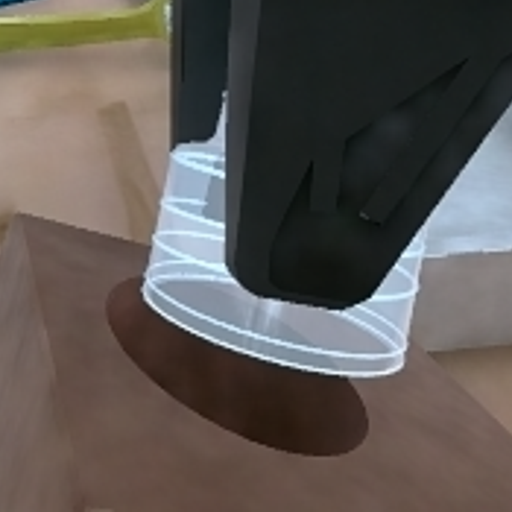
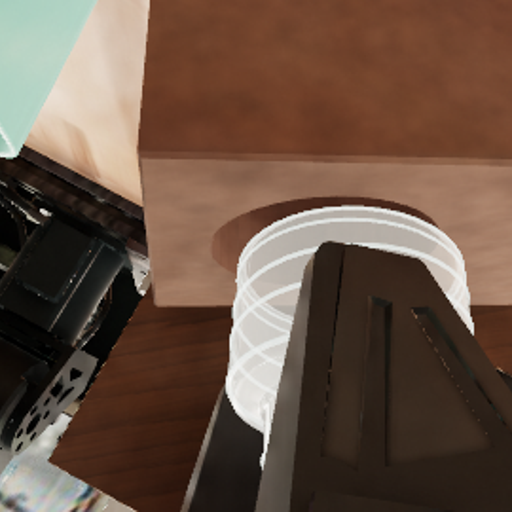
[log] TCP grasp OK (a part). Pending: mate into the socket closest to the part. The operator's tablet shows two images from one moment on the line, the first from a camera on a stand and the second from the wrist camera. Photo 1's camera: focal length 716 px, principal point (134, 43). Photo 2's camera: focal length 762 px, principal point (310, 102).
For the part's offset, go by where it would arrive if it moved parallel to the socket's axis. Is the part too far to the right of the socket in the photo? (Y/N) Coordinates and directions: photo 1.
Y
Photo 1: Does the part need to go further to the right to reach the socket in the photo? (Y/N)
N
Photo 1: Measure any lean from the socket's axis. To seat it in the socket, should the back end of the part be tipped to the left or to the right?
right
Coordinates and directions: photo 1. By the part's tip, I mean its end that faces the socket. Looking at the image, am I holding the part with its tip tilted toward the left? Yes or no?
No
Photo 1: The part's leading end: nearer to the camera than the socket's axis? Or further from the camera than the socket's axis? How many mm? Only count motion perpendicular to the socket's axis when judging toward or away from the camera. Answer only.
2 mm further
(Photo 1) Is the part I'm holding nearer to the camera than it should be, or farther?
It's farther than it should be.
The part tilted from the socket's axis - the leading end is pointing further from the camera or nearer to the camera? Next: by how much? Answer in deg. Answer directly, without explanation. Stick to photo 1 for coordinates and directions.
7 deg nearer
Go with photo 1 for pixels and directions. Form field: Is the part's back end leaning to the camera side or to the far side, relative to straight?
The back end leans 7° to the far side.
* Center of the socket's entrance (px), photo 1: (234, 351)
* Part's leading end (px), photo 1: (268, 320)
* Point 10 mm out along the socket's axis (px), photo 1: (270, 267)
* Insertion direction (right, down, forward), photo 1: [-0.36, 0.93, 0.10]
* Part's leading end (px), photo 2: (350, 274)
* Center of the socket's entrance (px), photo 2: (325, 246)
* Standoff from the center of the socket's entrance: 4 mm
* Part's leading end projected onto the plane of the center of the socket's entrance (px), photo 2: (348, 244)
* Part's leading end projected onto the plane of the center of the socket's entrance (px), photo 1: (254, 352)
